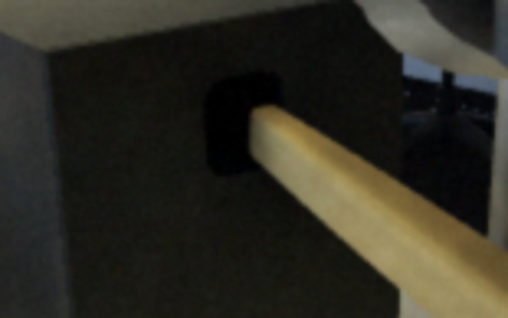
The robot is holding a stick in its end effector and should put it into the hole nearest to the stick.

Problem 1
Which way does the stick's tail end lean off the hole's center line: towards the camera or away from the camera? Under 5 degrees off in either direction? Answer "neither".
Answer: towards
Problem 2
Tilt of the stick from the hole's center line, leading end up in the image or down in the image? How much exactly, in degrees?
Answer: up, 7 degrees
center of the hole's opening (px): (245, 123)
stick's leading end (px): (263, 131)
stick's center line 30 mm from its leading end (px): (437, 261)
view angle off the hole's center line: 38 degrees
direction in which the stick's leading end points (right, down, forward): [-0.29, -0.24, 0.93]
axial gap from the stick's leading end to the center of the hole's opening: 3.7 mm
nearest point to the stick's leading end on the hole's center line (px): (266, 132)
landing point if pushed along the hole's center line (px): (242, 122)
